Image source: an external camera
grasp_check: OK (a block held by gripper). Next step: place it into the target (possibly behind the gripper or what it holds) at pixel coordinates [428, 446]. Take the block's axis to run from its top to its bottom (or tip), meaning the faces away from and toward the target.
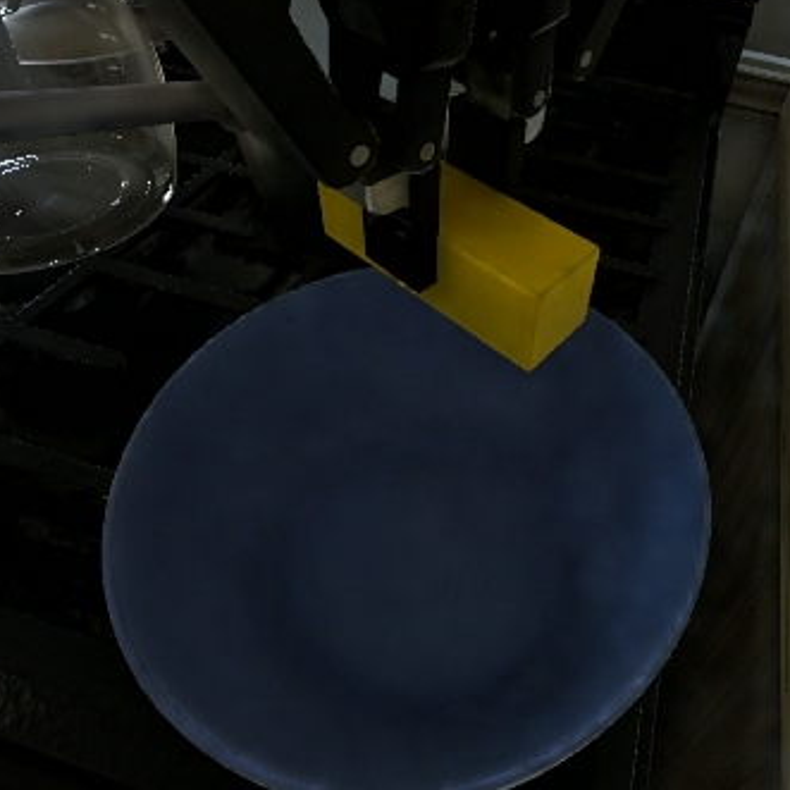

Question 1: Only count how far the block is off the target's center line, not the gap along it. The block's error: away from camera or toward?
Away from the camera.
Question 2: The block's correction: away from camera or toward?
Toward the camera.
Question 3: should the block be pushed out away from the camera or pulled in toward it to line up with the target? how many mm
pulled in toward the camera, 31 mm
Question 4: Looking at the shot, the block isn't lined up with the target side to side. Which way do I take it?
Left
